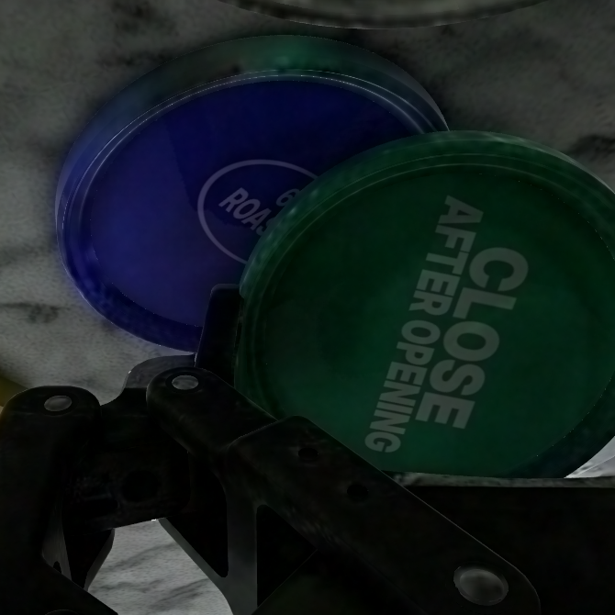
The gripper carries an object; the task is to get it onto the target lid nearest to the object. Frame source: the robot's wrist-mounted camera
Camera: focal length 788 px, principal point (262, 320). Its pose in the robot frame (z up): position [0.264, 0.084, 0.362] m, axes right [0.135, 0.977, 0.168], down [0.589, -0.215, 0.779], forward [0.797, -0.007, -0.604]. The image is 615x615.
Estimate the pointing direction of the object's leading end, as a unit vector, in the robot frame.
[0.42, 0.12, -0.90]
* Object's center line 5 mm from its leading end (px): (443, 348)
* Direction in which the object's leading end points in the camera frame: [0.03, -0.48, 0.88]

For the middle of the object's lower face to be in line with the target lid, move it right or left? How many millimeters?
28.7 mm left

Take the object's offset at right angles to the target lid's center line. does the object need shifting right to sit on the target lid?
no

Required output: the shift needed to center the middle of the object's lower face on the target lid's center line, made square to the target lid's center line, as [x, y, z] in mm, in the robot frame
[-14.7, -31.1, 0.0]

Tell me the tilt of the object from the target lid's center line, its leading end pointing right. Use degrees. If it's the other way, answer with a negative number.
4

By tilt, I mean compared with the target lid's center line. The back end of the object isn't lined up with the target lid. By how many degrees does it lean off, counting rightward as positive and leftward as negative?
-4°
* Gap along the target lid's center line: 24.1 mm
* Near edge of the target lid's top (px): (197, 78)
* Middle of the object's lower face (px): (439, 335)

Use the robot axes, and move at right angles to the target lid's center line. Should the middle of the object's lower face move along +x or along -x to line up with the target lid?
-x

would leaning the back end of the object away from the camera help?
yes
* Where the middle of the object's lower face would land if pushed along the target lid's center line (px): (407, 252)
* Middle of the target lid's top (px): (265, 238)

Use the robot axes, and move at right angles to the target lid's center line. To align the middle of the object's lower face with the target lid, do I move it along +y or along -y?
-y
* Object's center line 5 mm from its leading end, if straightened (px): (447, 355)

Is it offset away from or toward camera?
Away
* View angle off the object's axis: 32°
